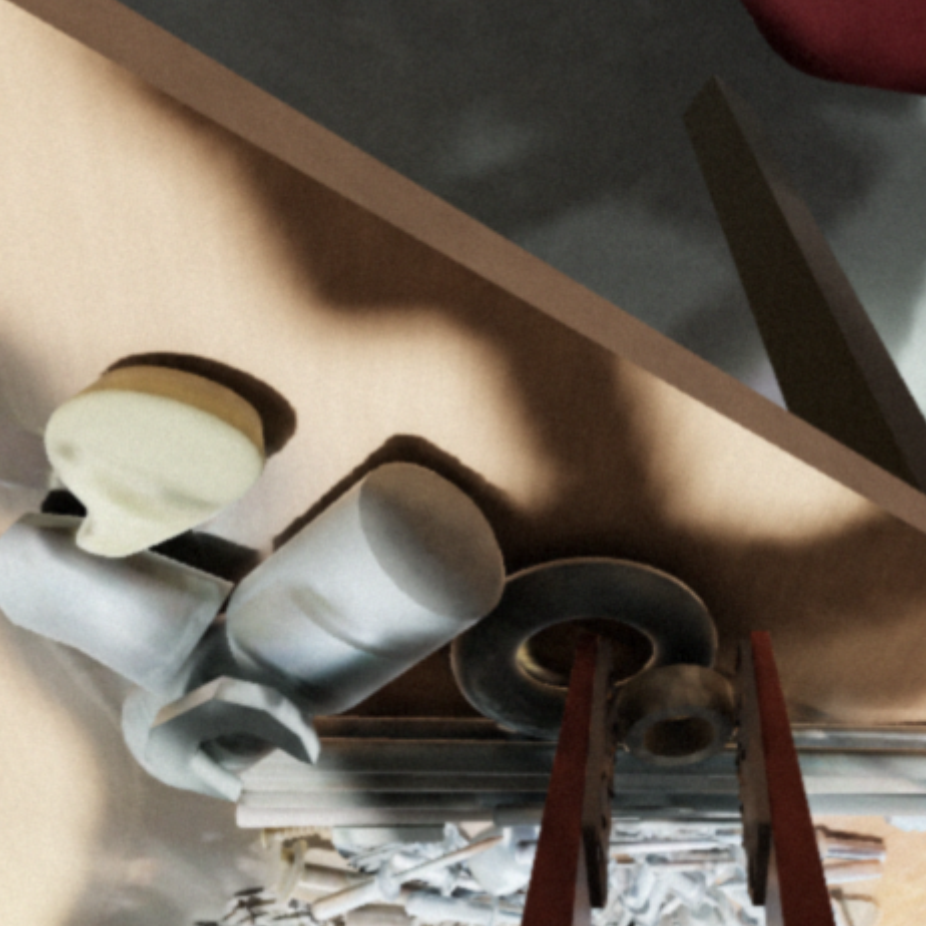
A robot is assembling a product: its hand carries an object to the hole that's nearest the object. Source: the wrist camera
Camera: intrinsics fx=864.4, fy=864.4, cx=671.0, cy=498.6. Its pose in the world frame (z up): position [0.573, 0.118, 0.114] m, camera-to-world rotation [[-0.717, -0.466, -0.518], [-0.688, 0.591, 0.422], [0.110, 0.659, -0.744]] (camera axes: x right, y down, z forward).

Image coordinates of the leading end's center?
[674, 700]
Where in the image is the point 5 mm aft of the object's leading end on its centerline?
[677, 722]
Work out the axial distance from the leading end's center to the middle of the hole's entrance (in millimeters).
3 mm
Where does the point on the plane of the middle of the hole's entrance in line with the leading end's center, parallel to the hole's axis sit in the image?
[672, 686]
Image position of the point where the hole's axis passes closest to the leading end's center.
[587, 689]
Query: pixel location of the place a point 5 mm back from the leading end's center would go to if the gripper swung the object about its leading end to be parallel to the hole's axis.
[677, 721]
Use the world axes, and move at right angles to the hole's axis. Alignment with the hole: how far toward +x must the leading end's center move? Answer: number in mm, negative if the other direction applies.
16
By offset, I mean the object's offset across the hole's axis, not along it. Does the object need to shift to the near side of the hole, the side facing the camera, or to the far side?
near
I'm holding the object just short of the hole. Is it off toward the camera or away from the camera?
It's off away from the camera.
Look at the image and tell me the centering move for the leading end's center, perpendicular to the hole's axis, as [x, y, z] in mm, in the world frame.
[16.0, 7.2, 0.0]
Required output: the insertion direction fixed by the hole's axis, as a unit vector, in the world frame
[0.00, 0.00, -1.00]
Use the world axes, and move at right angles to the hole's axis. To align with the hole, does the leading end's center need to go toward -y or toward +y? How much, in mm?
+y, 7 mm
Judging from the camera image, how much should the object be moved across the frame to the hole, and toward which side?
16 mm toward the left
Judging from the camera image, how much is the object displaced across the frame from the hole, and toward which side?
16 mm toward the right
